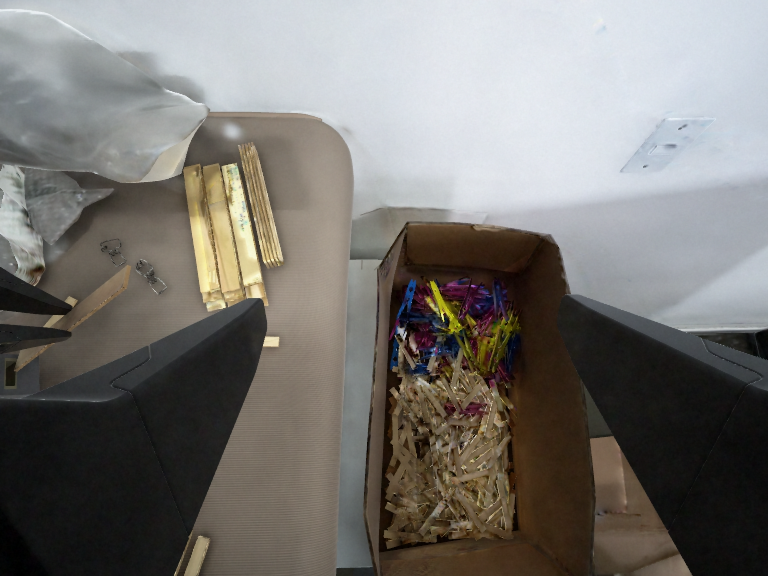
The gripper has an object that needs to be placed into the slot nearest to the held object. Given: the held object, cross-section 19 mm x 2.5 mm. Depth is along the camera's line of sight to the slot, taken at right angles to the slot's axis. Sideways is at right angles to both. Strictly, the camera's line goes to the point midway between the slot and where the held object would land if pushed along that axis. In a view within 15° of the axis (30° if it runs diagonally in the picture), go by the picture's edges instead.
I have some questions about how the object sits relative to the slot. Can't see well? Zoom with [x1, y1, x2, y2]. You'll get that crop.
[0, 310, 100, 410]
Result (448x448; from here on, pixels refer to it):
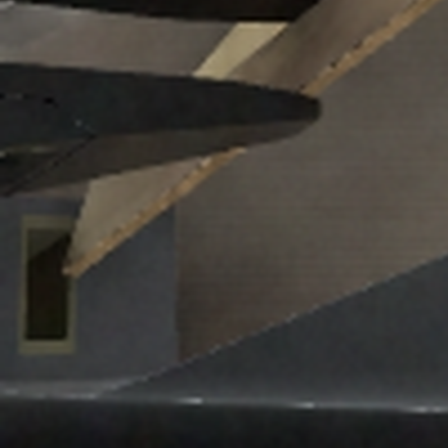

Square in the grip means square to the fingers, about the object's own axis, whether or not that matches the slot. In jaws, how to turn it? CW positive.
-9.4°

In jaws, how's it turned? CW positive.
+9.4°

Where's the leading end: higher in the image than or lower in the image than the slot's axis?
higher

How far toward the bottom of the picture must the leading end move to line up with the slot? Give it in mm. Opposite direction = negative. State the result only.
4

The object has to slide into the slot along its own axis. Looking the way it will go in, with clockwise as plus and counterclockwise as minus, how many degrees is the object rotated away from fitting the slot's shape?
+11.6°

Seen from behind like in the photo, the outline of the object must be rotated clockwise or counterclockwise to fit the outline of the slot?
counterclockwise

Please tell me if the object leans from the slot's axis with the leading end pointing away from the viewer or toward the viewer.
away

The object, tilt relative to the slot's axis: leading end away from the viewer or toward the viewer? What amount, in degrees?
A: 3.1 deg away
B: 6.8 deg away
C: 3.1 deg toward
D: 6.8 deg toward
B

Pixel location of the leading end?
[84, 228]

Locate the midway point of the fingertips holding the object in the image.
[308, 55]

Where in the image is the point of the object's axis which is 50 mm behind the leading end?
[205, 134]

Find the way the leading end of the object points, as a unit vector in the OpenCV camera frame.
[-0.82, 0.42, 0.39]

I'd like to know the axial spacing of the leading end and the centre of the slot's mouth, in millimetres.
17 mm

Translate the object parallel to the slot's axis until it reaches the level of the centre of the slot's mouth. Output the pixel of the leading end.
[35, 263]
